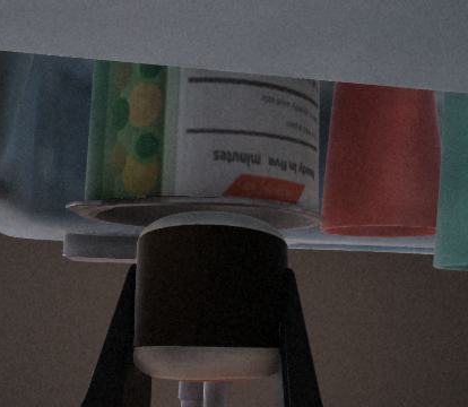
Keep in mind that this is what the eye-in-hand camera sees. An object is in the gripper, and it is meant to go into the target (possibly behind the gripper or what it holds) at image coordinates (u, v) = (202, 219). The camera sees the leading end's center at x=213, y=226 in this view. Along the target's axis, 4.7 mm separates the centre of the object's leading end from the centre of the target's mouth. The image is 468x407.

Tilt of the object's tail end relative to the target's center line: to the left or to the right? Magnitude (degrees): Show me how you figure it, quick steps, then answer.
Leading end at x=213, y=226
30 mm back along its center line: x=210, y=365
If it were straight, that would be at x=208, y=363
The difference has a component of 1.5 px to the right
At about 4.71 px/mm, that's 1.5 / 4.71 = 0.3 mm
Its tail end leans asin(0.3 / 30) = 1° that way, so its leading end points to the left
=> right, 1 degree
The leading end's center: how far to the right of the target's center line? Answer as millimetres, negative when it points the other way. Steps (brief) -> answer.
Leading end at x=213, y=226, target at x=202, y=219
Gap along the axis ≈ 4.7 mm
Pushed straight in, it lands at x=214, y=205
Its miss has a component of 11.5 px to the right
Scale that way ≈ 3.99 px/mm
Offset = 11.5 / 3.99 = 2.9 mm
=> +2.9
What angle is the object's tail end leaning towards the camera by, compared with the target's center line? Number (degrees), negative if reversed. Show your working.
Leading end at x=213, y=226
30 mm back along its center line: x=210, y=365
If it were straight, that would be at x=208, y=363
The difference has a component of 3.3 px nearer to the camera
At about 0.67 px/mm, that's 3.3 / 0.67 = 4.9 mm
Its tail end leans asin(4.9 / 30) = 9° that way, so its leading end points further from the camera
=> +9
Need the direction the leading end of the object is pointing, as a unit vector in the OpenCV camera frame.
[0.01, -0.95, 0.30]
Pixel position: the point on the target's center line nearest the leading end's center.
x=201, y=236
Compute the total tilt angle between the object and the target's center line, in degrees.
10 degrees
